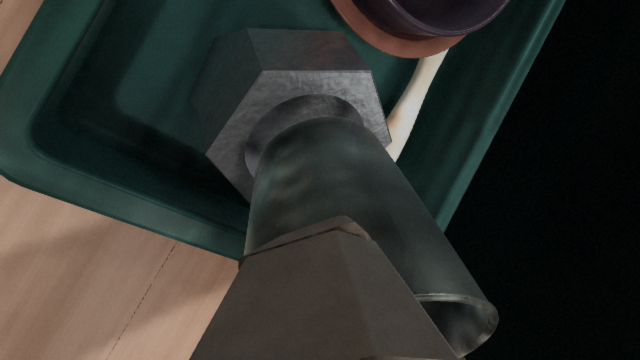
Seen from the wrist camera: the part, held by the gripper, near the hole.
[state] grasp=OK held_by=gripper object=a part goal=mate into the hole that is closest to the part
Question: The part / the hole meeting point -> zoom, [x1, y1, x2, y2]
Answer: [90, 0, 440, 350]
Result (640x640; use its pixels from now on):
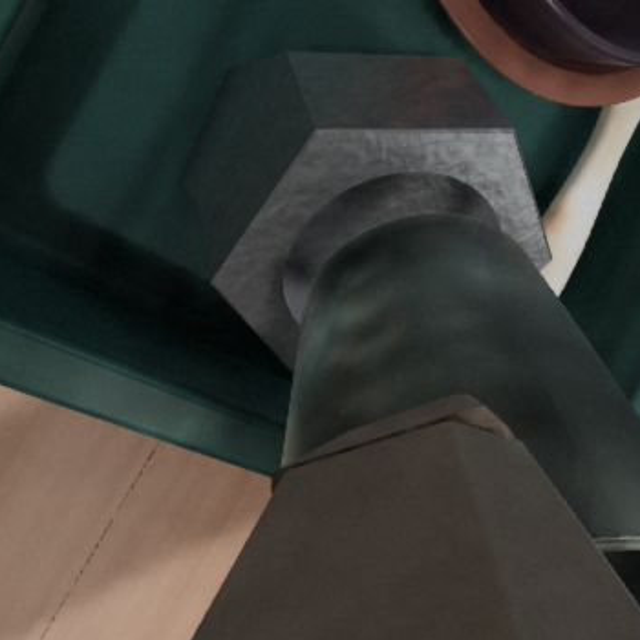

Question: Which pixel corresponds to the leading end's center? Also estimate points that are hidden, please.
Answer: (419, 302)

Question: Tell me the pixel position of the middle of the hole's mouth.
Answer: (396, 271)

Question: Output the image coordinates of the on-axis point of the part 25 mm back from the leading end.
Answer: (439, 384)

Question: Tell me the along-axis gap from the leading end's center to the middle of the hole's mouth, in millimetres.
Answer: 32.4 mm

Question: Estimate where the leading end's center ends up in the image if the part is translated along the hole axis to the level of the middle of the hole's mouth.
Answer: (384, 221)

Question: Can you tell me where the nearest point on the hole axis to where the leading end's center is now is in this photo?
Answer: (429, 351)

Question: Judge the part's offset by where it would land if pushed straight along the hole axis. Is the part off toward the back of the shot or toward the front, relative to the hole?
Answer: Toward the front

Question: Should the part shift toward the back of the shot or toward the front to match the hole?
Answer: Toward the back

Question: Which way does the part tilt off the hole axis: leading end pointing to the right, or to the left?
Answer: Right
